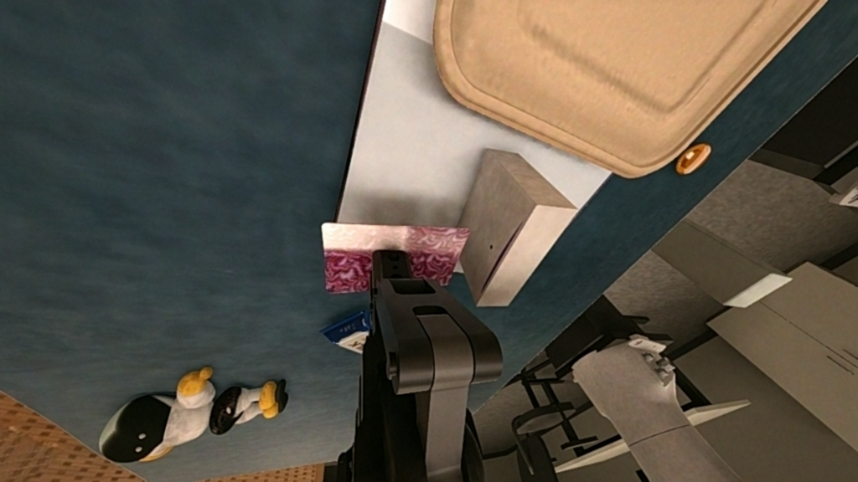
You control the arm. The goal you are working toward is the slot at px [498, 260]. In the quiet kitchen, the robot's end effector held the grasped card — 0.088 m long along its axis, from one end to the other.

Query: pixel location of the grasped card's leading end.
(458, 259)
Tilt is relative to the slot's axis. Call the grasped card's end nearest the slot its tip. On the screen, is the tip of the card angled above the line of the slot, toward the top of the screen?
Yes
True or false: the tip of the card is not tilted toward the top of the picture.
False
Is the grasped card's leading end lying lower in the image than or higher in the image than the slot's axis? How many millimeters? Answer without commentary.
0.0 mm
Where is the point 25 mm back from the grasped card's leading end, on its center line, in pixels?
(424, 259)
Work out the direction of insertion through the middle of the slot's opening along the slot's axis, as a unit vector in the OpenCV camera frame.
[0.96, 0.05, 0.29]
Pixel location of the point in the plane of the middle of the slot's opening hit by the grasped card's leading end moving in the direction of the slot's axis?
(483, 260)
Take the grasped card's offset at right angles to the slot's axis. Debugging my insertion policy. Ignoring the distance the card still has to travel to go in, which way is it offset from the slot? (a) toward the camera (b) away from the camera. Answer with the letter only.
b
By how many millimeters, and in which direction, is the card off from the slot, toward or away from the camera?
19.5 mm away from the camera
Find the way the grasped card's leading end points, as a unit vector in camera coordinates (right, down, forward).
[0.96, 0.02, 0.29]
